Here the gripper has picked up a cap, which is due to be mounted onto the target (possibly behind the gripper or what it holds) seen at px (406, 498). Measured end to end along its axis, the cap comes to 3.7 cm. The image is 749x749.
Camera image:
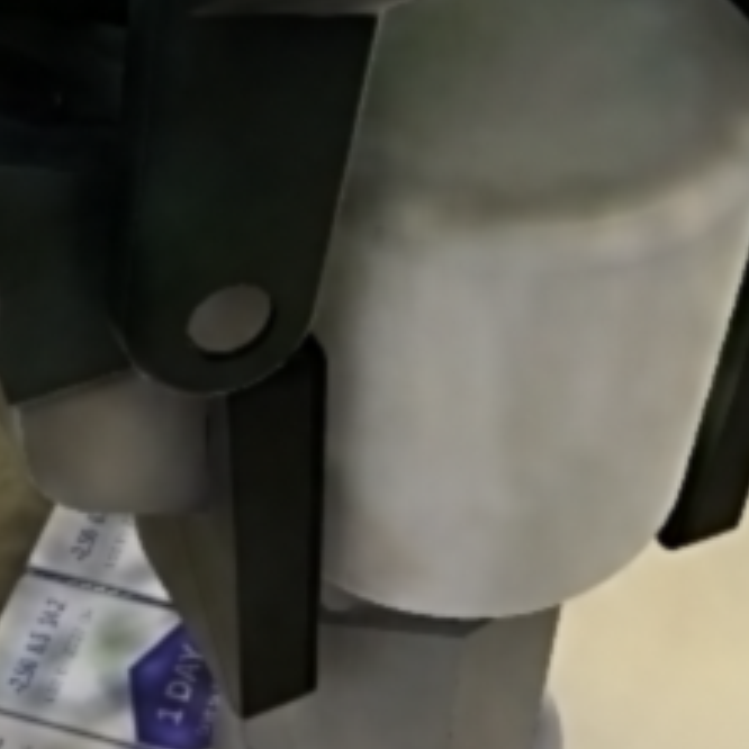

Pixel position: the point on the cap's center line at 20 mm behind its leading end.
[481, 264]
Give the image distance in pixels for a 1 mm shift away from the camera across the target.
9.0
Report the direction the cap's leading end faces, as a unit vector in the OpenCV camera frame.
[-0.09, 0.52, 0.85]
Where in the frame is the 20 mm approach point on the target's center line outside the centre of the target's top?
[419, 320]
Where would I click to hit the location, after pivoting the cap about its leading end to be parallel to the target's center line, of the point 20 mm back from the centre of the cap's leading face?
[481, 261]
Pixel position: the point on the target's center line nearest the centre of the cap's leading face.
[411, 437]
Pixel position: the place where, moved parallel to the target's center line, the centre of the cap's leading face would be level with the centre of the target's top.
[453, 517]
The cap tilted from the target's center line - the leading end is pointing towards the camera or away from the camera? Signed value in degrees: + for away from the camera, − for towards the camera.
1
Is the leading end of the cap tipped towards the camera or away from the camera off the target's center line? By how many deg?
1° away
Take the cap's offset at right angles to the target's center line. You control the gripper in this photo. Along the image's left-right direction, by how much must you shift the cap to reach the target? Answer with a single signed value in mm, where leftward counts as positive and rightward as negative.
+4.1 mm
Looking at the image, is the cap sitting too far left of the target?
No
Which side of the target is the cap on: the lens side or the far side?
the lens side
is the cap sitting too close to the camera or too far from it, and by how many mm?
too close to the camera, 1.6 mm
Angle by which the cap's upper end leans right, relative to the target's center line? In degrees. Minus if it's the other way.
0
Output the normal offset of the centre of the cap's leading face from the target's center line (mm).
4.4
